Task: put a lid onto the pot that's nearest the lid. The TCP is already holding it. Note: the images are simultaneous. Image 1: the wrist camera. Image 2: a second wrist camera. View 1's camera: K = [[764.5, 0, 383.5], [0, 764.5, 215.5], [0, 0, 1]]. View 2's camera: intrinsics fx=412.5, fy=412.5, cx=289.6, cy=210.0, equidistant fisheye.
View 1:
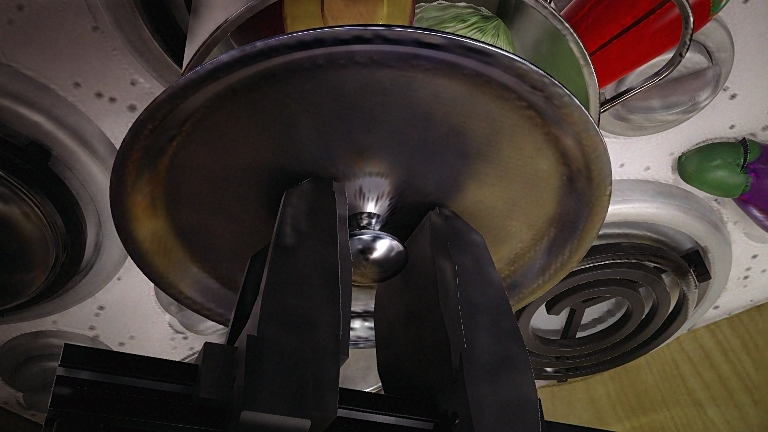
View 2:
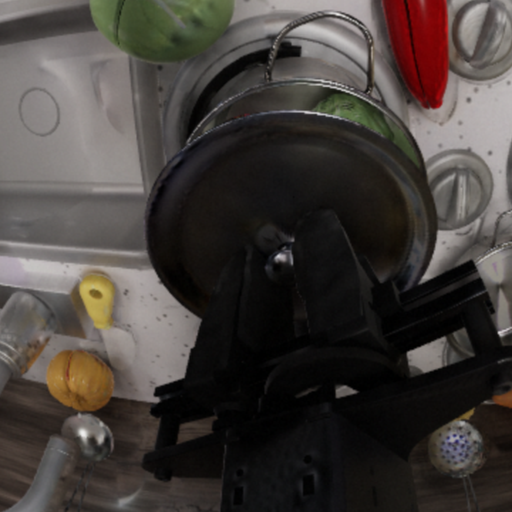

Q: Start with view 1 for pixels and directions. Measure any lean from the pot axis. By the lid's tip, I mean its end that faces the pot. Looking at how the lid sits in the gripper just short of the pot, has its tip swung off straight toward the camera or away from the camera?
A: Its tip has swung 3° toward the camera.

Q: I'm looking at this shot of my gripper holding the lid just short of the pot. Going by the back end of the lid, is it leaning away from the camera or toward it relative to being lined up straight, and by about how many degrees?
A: Away from the camera, 3°

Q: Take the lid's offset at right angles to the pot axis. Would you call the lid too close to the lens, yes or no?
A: Yes

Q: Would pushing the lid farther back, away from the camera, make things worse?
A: No

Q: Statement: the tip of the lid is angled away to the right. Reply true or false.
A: true

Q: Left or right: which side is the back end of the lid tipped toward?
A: Left

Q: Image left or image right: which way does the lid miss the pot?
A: Image left
